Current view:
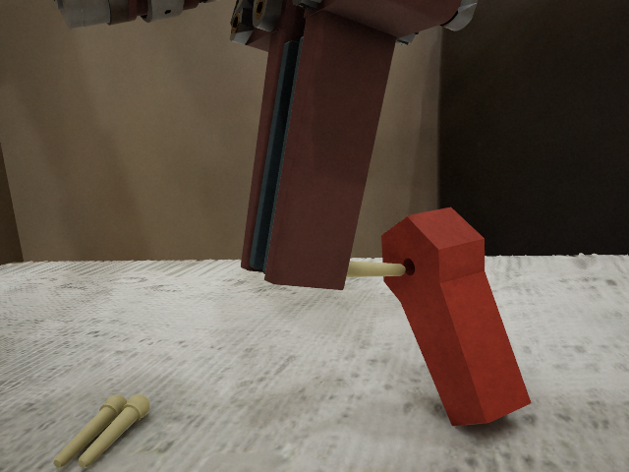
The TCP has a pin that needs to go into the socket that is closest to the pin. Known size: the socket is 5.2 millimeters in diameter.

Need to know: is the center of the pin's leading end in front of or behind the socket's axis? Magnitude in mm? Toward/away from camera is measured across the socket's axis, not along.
Behind, 1.9 mm
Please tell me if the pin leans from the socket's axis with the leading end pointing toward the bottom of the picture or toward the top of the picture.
Down
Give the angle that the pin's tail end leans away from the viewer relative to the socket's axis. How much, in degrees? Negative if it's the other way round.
2
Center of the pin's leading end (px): (403, 270)
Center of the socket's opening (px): (408, 266)
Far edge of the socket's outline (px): (403, 268)
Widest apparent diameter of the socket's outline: 18 px
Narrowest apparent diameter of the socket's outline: 11 px
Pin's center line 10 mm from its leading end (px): (373, 269)
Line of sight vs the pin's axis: 57°
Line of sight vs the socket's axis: 53°
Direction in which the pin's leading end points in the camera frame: [0.91, 0.04, 0.41]
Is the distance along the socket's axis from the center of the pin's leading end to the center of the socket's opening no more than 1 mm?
Yes
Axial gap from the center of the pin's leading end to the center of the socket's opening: 0.8 mm
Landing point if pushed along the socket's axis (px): (405, 269)
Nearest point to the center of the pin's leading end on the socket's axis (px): (406, 267)
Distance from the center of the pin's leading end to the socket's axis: 2.0 mm
